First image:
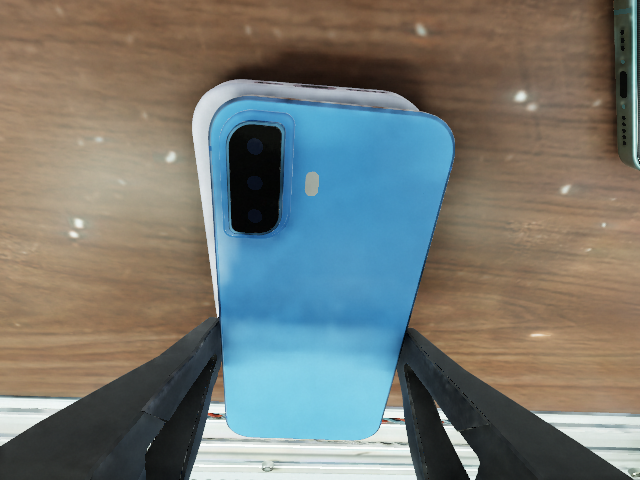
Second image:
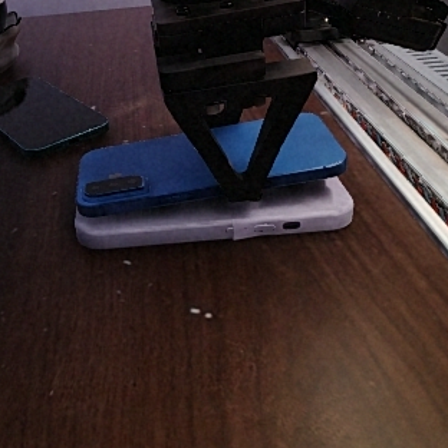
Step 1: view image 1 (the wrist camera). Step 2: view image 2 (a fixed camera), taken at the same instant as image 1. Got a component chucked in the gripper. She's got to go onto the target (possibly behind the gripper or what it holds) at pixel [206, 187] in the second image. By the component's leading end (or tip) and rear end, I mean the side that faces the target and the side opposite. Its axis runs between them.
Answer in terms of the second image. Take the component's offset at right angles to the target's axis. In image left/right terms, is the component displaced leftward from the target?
Yes
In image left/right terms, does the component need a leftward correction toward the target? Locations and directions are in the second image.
No
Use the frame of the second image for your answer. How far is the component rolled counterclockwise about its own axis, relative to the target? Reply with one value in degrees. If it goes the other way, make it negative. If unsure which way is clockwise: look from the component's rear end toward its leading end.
-1
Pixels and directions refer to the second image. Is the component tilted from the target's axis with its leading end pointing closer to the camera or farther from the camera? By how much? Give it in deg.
1° farther
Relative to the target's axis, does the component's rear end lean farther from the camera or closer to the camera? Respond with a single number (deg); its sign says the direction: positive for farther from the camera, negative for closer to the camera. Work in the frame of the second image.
-1
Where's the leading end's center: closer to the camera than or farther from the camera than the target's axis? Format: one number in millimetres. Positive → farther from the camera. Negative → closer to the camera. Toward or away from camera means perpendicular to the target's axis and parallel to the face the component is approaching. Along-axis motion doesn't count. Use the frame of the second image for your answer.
5.1
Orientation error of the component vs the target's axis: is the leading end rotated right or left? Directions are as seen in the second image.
Right
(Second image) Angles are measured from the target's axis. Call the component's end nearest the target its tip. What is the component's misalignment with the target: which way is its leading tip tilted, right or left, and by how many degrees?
Right, 6 degrees
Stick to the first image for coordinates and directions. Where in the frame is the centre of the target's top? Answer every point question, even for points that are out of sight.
(302, 287)
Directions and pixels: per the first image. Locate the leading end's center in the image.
(315, 305)
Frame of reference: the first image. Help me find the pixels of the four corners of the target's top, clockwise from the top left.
(183, 80), (440, 101), (364, 394), (226, 391)
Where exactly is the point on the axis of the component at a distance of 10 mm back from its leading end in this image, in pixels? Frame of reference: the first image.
(315, 322)
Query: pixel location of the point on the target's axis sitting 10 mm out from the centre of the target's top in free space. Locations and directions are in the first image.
(302, 304)
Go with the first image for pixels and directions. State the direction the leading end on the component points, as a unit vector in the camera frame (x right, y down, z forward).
[-0.02, -0.45, 0.89]
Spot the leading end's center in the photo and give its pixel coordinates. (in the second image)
(204, 167)
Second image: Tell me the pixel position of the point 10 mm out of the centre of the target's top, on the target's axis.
(206, 172)
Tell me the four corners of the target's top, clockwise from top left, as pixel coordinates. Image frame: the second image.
(79, 169), (318, 148), (362, 209), (73, 234)
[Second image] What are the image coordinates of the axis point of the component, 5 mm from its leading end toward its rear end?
(202, 160)
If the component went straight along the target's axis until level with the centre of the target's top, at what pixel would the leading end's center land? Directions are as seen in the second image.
(204, 183)
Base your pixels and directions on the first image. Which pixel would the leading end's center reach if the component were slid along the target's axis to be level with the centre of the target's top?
(315, 287)
